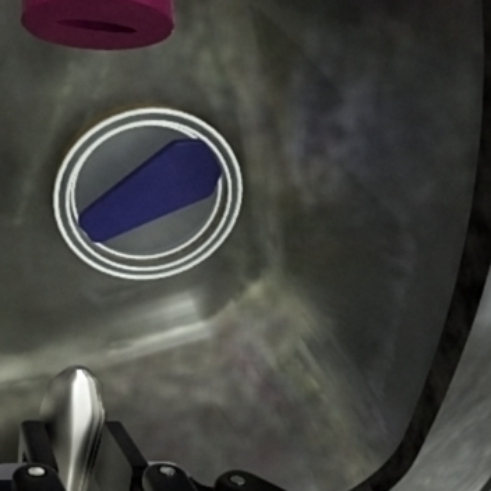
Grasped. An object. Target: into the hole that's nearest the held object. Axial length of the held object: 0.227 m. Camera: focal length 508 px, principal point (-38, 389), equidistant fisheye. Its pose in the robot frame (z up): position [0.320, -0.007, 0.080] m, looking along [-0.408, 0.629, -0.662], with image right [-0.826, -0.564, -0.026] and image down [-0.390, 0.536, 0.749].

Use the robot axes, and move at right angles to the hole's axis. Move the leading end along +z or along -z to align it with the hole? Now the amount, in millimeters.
+z, 4.6 mm
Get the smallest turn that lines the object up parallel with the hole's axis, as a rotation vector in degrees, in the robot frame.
[-1, -1, 1]
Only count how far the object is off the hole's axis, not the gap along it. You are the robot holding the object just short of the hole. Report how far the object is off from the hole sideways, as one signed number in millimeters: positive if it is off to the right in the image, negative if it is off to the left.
-2.1 mm
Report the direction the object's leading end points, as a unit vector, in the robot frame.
[0.46, -0.72, -0.52]
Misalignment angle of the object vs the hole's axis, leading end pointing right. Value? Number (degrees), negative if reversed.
1.0
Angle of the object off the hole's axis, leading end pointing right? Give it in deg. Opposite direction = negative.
1.0
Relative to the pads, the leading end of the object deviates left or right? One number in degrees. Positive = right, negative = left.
1.8
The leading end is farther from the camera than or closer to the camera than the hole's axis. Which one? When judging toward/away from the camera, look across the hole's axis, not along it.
farther
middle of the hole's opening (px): (97, 26)
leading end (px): (78, 367)
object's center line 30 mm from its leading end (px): (68, 453)
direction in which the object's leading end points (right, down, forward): [0.04, -0.95, -0.30]
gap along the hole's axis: 107.0 mm
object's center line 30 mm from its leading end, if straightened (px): (70, 453)
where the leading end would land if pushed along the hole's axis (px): (90, 31)
